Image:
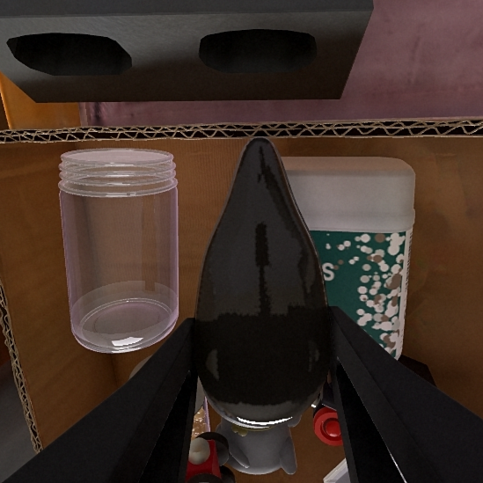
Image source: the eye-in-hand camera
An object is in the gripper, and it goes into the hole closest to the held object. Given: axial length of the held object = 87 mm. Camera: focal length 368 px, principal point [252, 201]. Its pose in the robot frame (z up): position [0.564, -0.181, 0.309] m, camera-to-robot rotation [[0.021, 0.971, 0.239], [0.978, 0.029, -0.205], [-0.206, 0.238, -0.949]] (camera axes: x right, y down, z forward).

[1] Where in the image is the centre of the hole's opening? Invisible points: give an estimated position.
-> [257, 52]
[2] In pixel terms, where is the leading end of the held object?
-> [259, 136]
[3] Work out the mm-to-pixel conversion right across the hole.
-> 2.9
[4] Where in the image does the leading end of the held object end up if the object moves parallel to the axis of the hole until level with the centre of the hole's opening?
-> [259, 48]
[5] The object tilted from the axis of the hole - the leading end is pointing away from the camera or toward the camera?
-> Toward
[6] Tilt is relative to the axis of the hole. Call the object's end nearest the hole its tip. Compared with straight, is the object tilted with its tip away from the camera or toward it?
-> It's tilted with its tip toward the camera.
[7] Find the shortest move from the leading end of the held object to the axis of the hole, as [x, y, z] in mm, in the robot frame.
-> [1.1, -1.1, -1.9]
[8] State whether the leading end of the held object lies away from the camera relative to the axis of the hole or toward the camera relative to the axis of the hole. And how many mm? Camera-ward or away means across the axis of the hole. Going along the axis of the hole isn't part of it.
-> Toward, 2 mm
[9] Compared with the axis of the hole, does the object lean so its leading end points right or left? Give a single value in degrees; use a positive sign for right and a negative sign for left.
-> -1
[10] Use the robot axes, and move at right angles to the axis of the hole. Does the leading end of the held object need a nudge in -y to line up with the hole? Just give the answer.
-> Yes
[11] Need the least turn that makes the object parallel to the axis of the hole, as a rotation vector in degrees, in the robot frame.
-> [0, -11, 2]
